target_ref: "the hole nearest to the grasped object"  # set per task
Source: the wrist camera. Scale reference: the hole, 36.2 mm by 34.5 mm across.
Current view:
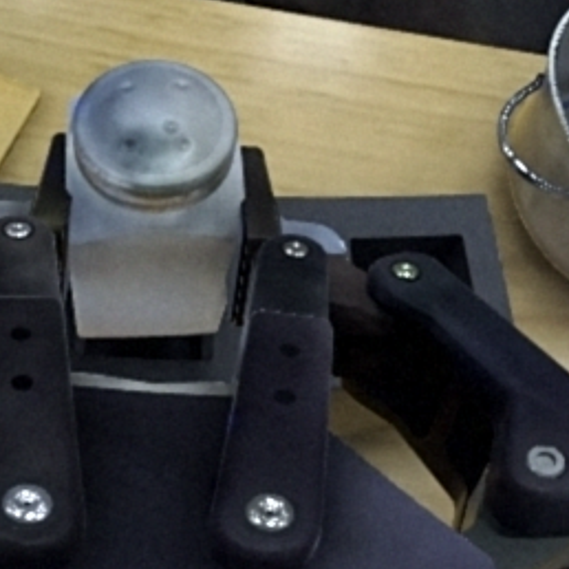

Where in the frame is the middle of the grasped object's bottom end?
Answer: [145, 272]
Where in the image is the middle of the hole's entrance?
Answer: [147, 294]
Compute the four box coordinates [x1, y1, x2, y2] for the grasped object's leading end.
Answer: [77, 210, 218, 338]
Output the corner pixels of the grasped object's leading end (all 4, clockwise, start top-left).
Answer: [78, 213], [206, 210], [218, 333], [77, 338]
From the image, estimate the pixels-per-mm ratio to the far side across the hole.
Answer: 3.4
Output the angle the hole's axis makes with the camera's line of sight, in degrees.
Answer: 24°
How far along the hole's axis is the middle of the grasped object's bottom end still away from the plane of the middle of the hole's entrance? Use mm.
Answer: 8.2 mm
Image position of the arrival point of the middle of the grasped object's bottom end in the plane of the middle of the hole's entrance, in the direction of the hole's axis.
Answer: [144, 285]
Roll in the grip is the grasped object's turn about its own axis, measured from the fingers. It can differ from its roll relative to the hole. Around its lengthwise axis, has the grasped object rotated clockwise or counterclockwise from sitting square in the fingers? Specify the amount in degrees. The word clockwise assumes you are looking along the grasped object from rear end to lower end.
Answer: Counterclockwise, 6°
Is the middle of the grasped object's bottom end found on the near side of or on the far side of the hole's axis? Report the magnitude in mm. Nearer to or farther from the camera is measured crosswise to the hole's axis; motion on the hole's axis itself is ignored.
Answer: Far side, 2.5 mm
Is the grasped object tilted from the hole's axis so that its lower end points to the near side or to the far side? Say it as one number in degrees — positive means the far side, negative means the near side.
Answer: 0
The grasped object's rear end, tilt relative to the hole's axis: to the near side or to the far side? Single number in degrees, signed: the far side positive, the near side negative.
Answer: 0
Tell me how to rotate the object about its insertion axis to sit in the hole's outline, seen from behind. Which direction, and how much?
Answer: Clockwise, 5 degrees
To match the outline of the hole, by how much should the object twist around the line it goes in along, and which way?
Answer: Clockwise, 5°.
